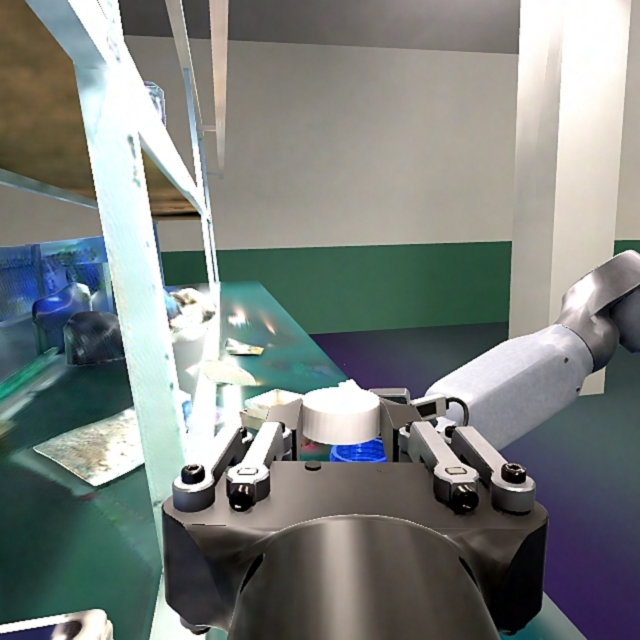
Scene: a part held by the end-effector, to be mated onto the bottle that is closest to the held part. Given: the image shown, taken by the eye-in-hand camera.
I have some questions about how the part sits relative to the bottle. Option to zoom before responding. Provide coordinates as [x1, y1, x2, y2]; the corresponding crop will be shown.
[250, 310, 430, 490]
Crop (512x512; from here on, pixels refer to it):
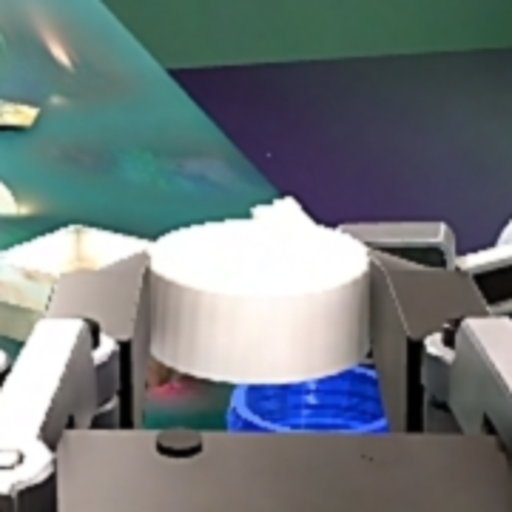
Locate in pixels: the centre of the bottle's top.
(319, 396)
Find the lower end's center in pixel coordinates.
(258, 340)
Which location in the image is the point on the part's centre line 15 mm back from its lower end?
(258, 251)
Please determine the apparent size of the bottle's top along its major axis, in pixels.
177 px
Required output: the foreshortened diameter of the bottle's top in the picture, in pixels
75 px
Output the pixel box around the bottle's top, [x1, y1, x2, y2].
[231, 361, 408, 436]
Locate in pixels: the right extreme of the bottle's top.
(408, 396)
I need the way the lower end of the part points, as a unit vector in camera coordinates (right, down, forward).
[0.00, 0.99, 0.15]
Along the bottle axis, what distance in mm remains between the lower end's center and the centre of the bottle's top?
14.0 mm
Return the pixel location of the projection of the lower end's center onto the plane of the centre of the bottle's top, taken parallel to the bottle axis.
(260, 420)
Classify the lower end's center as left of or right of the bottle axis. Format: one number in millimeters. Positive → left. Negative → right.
10.0
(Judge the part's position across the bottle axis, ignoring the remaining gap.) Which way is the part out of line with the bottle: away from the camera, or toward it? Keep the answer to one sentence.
It is out of line toward the camera.
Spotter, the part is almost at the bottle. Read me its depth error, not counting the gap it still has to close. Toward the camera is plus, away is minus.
+9.3 mm
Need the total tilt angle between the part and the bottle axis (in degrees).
1.6°
